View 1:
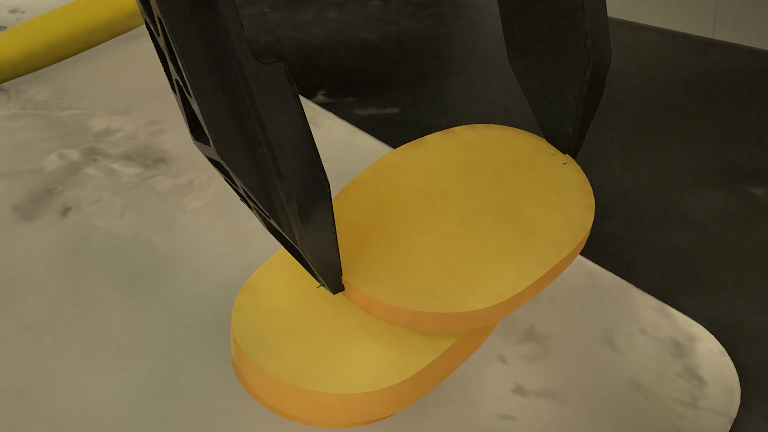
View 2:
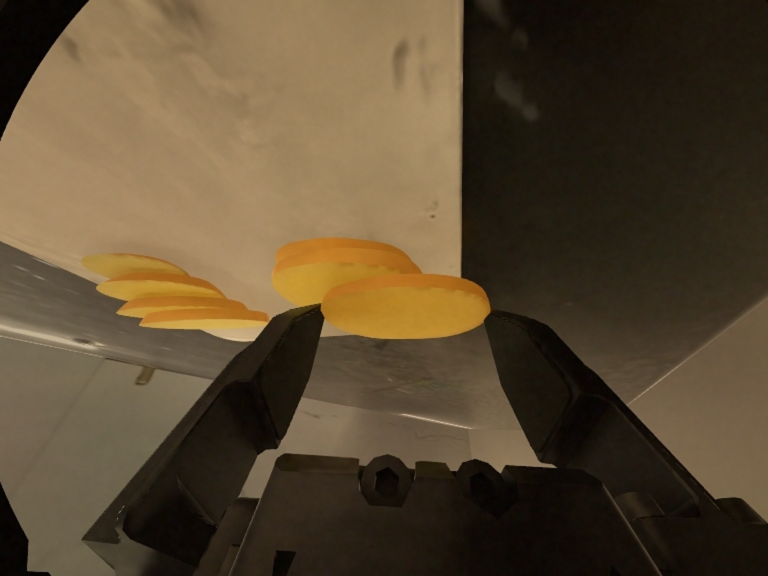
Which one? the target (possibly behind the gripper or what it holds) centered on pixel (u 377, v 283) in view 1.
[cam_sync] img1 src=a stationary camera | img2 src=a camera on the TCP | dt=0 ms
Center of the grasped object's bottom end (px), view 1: (461, 224)
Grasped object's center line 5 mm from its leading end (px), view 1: (464, 210)
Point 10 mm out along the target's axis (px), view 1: (377, 257)
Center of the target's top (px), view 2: (349, 295)
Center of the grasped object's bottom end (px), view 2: (403, 307)
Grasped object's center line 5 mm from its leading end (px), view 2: (403, 317)
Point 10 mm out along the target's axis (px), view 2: (347, 314)
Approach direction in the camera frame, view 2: [0.04, -0.84, 0.54]
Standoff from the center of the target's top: 5.4 mm
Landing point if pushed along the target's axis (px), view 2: (403, 297)
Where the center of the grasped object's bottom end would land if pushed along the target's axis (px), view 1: (458, 238)
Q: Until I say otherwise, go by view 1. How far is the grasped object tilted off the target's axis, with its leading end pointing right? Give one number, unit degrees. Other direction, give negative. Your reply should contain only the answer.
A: -1
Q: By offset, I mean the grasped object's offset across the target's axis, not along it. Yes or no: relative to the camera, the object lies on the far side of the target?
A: Yes
